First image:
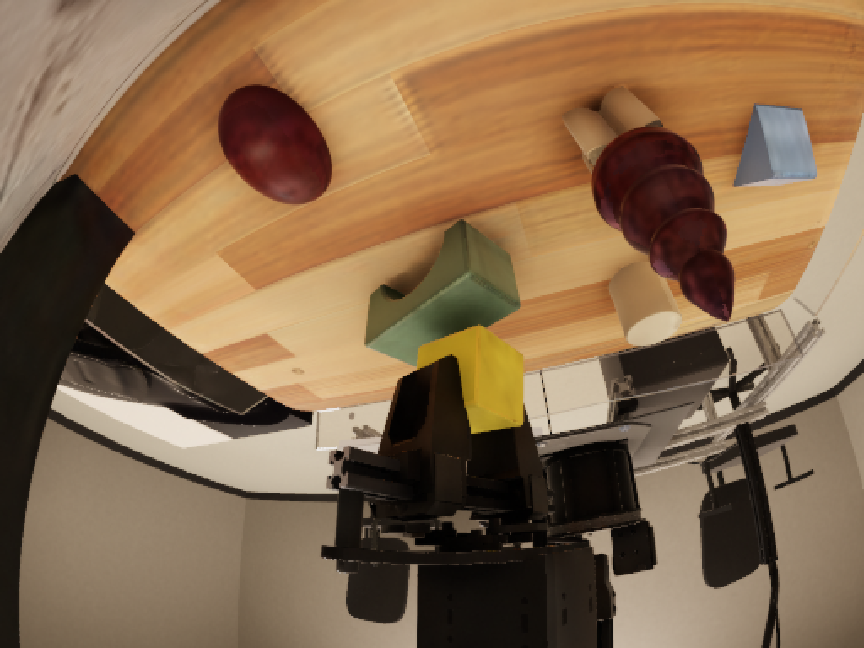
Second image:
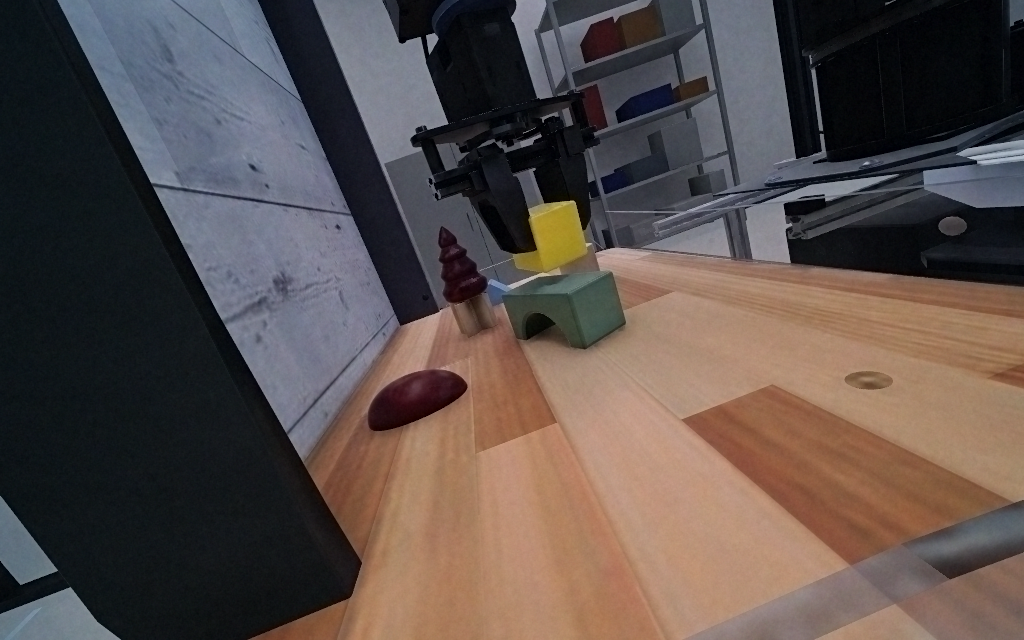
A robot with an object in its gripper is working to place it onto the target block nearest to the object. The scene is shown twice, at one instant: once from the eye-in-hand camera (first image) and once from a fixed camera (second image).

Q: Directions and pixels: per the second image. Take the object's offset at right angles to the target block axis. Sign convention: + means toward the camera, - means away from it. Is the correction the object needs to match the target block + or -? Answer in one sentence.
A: The correction is +.
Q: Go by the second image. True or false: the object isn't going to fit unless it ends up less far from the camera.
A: True
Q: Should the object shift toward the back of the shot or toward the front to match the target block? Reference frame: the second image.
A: Toward the front
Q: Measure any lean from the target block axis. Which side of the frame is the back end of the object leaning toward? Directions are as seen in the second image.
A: Right
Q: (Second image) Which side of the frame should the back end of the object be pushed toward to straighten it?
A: Left
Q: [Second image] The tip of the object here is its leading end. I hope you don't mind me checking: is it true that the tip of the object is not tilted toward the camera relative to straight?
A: Yes
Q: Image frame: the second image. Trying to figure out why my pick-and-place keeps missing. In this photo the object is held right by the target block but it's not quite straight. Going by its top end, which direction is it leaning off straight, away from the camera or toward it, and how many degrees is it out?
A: Toward the camera, 7°
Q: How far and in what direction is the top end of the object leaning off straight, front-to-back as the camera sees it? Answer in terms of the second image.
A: 7° toward the camera
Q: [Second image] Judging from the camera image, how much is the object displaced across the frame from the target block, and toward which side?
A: 3.8 mm toward the right
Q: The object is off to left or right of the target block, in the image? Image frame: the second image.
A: Right
